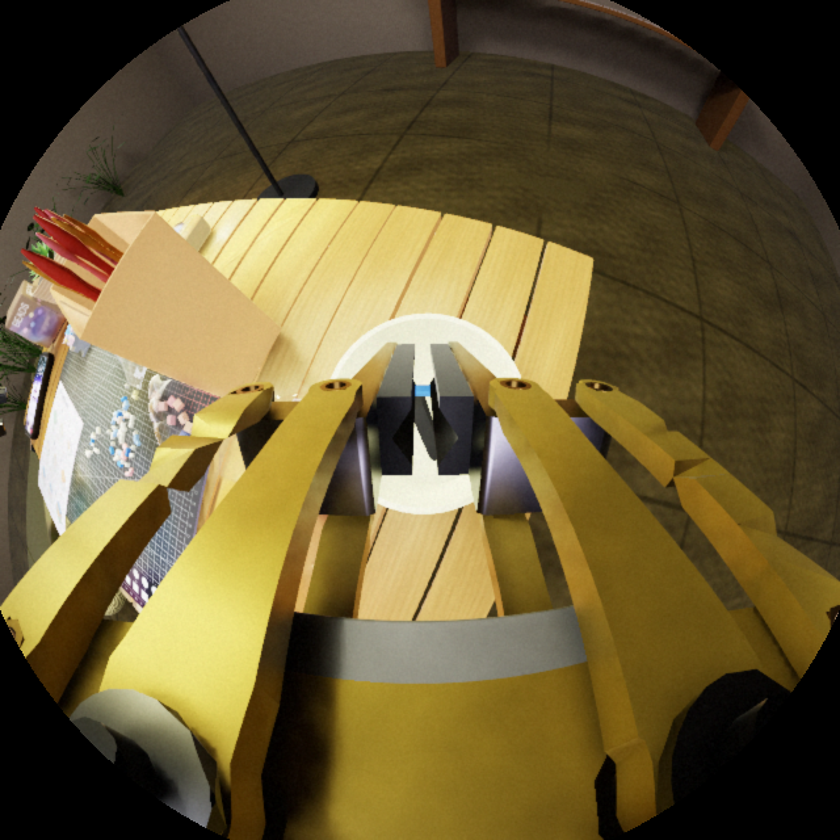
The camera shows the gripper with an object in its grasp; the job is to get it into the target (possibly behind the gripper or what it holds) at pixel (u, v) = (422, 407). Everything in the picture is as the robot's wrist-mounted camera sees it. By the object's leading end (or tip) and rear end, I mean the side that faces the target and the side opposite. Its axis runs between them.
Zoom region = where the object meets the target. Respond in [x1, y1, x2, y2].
[280, 220, 640, 580]
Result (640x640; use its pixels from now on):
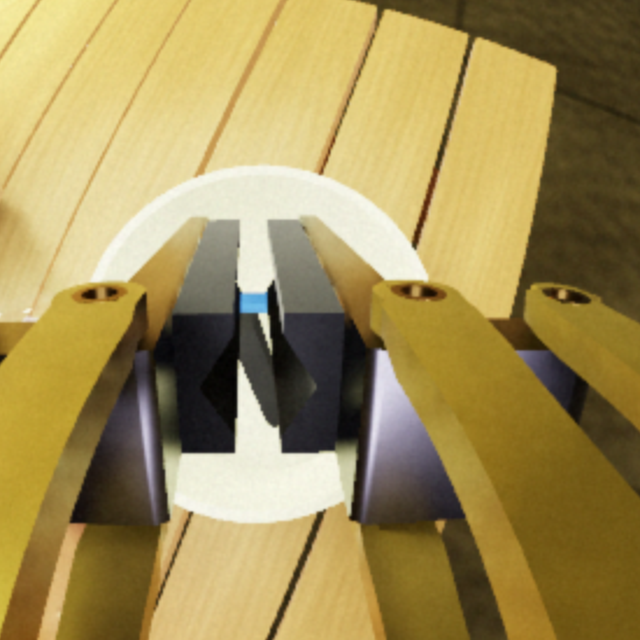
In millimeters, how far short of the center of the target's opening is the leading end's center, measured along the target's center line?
Unclear when looking along the axis: roughly 2 to 18 mm. A side view would help.
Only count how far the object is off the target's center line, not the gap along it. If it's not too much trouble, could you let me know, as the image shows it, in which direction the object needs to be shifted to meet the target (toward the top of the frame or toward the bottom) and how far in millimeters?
Toward the bottom of the frame, 5 mm
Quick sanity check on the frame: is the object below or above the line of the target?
Above
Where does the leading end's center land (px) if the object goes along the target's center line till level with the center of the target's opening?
x=256, y=311
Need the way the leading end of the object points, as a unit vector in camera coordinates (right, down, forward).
[0.01, 0.18, 0.98]
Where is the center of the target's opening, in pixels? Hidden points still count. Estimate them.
x=253, y=332
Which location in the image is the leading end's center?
x=253, y=304
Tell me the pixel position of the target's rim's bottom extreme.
x=253, y=511
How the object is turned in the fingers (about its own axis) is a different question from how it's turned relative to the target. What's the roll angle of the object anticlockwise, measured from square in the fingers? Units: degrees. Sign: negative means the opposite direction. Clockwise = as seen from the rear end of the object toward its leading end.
-1
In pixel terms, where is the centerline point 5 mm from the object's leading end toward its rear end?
x=253, y=299
